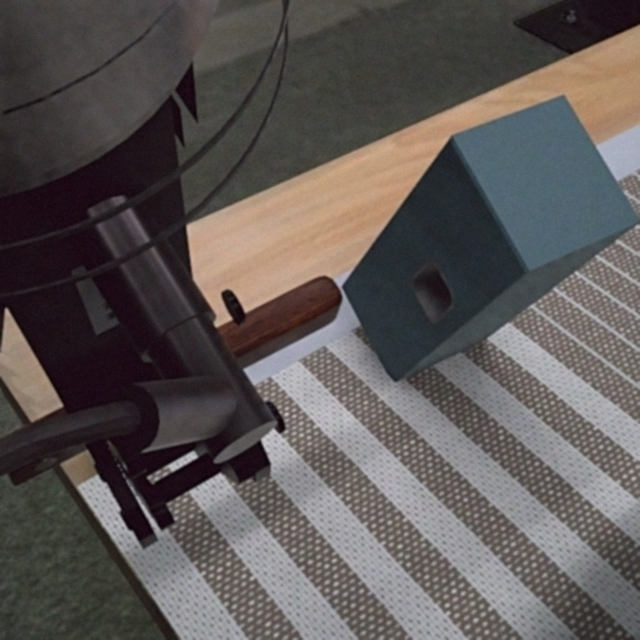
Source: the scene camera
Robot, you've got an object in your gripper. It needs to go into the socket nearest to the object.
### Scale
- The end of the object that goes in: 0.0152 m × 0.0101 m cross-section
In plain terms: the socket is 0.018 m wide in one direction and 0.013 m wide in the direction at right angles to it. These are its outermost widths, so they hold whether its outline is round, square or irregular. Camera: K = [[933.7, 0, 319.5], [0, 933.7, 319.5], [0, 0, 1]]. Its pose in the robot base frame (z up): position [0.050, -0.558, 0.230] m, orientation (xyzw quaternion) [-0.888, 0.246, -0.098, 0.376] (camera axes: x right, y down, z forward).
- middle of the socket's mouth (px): (431, 292)
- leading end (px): (335, 294)
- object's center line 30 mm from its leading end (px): (238, 343)
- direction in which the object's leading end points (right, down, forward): [0.83, -0.43, 0.36]
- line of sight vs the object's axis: 67.5°
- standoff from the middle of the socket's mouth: 26.8 mm
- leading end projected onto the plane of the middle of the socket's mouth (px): (417, 260)
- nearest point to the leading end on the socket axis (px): (350, 327)
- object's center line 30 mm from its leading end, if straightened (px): (235, 336)
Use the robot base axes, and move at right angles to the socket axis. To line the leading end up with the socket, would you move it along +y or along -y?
-y
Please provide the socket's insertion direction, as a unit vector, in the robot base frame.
[1.00, 0.00, 0.00]
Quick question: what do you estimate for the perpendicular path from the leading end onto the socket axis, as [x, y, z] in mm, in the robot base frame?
[0.0, -7.6, -6.0]
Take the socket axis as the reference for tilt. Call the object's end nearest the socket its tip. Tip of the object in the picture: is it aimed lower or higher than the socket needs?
higher
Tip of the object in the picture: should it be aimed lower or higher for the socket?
lower
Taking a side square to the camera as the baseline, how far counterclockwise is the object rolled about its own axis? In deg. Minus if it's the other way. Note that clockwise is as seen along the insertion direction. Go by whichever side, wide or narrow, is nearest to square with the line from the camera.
20.1
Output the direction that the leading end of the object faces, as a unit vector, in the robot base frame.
[1.00, 0.05, 0.05]
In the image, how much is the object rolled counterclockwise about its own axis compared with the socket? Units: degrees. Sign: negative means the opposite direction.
8.7
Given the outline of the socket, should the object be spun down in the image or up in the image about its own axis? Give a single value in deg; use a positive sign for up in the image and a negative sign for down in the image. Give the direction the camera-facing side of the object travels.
-8.7
